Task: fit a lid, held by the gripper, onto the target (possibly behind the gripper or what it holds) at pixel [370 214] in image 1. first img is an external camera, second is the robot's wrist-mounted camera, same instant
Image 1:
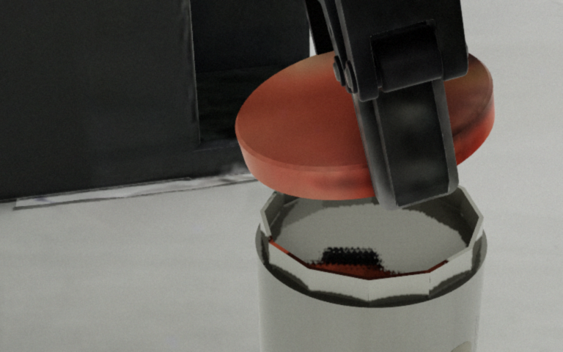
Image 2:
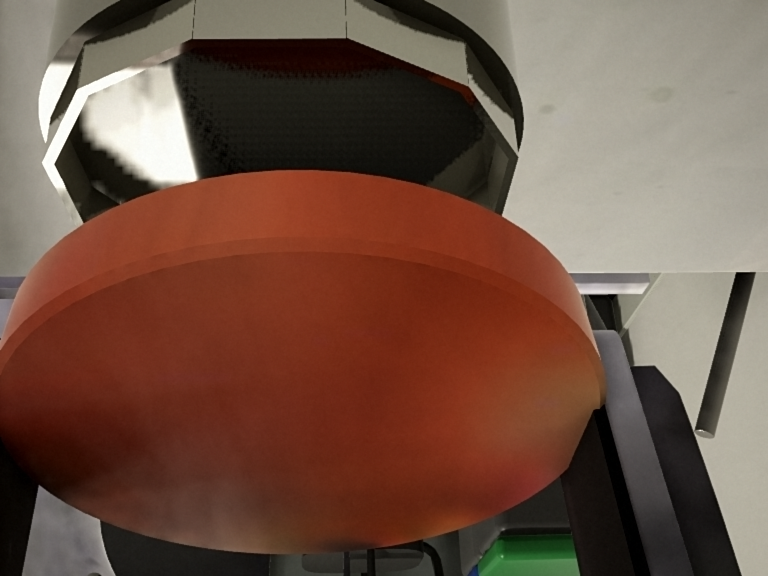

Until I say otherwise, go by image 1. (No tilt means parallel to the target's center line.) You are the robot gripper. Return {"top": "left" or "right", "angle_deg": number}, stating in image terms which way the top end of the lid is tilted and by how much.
{"top": "left", "angle_deg": 11}

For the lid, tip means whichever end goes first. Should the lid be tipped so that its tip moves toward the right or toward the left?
Its tip should move toward the left.

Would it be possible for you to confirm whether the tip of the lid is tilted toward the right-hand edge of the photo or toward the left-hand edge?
It is tilted toward the right-hand edge.

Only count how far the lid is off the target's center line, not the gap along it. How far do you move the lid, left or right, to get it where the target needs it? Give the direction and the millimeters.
2 mm right

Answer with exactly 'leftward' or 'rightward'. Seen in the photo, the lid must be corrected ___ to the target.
rightward

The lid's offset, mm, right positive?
-2 mm

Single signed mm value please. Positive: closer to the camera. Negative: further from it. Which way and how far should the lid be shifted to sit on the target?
3

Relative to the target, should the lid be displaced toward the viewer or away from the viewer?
Toward the viewer

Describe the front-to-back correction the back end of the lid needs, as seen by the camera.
Leaning away from the camera
